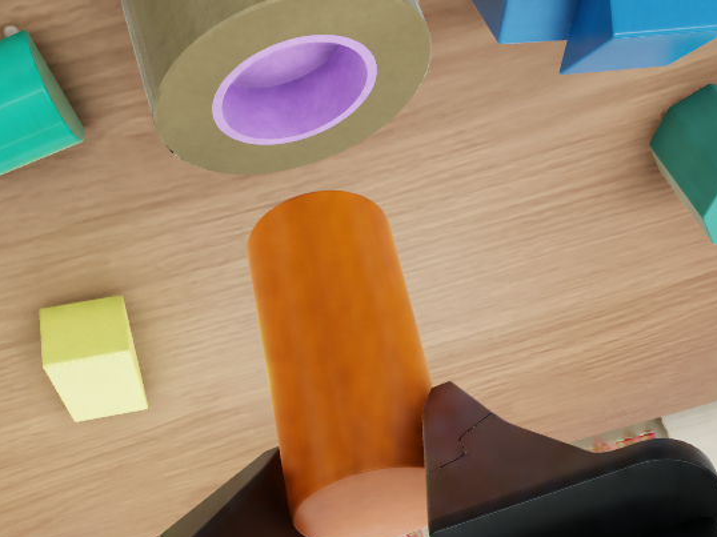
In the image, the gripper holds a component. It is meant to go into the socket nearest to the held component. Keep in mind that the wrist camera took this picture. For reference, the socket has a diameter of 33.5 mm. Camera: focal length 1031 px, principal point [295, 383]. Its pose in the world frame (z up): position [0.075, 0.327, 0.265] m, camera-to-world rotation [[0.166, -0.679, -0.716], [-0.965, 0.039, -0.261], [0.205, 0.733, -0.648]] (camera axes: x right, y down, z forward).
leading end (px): [318, 240]
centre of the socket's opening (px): [295, 93]
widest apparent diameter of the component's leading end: 145 px
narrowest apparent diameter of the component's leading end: 94 px
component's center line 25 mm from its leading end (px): [340, 340]
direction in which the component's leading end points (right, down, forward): [-0.15, -0.83, 0.54]
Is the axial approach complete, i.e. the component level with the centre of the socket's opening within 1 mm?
no
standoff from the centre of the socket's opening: 41.0 mm
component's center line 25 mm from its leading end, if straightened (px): [354, 352]
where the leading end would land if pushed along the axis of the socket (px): [264, 73]
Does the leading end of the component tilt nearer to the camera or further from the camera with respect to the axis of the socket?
further
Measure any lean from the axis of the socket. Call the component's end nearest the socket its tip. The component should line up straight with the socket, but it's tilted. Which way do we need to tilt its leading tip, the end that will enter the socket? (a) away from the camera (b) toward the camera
b
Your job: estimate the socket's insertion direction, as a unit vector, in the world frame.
[0.34, 0.14, -0.93]
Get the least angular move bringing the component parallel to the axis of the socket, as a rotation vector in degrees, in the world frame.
[10, -11, 2]
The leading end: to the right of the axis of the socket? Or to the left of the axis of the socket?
left
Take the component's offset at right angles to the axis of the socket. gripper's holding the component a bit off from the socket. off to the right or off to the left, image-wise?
to the left
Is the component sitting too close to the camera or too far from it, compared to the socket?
Too close
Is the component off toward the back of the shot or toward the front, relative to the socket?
Toward the front
